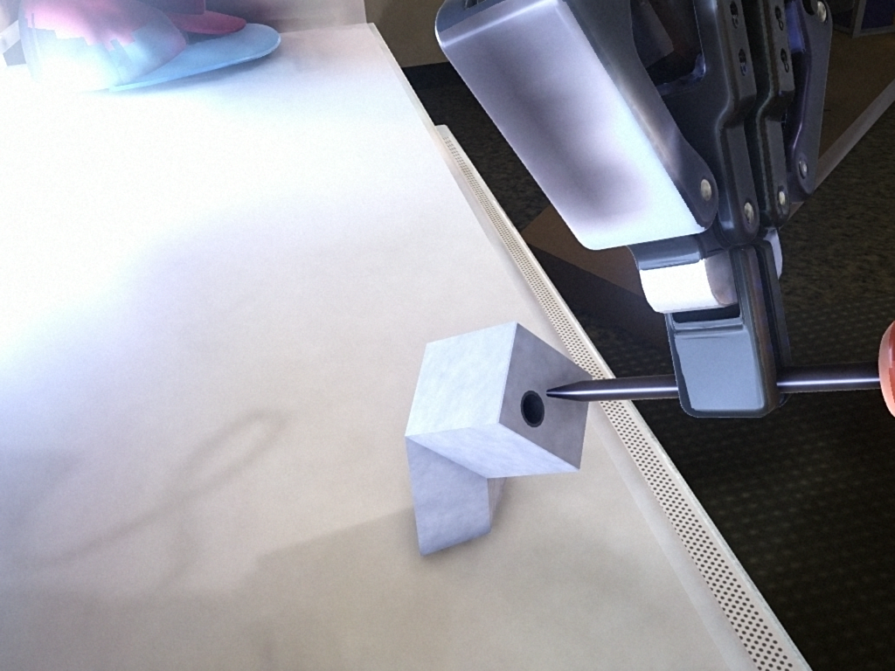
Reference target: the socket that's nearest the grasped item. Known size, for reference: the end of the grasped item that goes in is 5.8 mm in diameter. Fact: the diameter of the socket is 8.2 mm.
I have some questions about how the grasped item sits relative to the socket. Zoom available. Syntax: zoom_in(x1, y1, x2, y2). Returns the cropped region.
zoom_in(470, 330, 630, 490)
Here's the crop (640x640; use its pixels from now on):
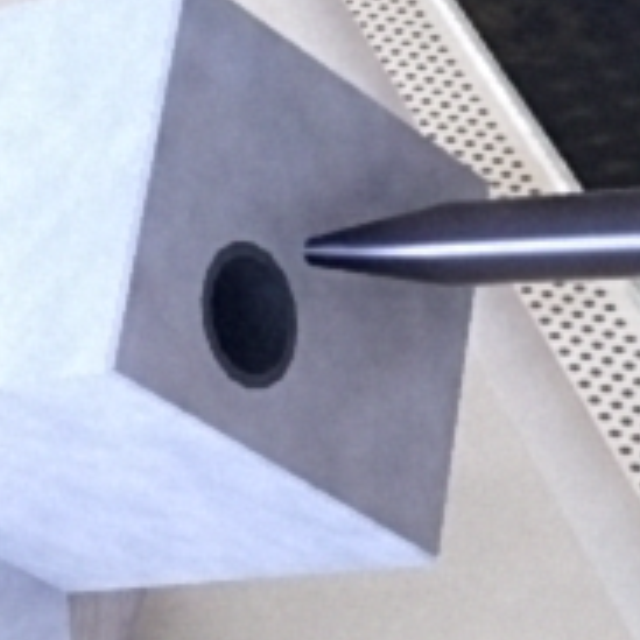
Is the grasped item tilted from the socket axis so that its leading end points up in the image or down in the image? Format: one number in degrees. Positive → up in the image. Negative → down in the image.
5
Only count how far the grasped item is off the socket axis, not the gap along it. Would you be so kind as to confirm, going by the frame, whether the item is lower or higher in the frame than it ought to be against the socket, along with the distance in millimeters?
Higher, 3.6 mm
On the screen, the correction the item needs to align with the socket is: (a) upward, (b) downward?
(b) downward
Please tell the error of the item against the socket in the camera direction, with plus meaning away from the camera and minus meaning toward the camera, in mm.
+6.2 mm
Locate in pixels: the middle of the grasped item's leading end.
[312, 252]
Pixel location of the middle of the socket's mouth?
[250, 315]
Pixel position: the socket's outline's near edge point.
[211, 321]
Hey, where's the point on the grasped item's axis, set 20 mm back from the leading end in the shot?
[554, 238]
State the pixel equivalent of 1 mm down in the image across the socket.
14.7
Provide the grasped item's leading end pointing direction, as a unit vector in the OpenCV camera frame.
[-0.70, 0.09, 0.71]
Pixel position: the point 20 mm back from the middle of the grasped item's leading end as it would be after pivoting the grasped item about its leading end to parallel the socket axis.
[552, 212]
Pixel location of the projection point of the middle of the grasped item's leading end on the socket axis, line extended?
[266, 312]
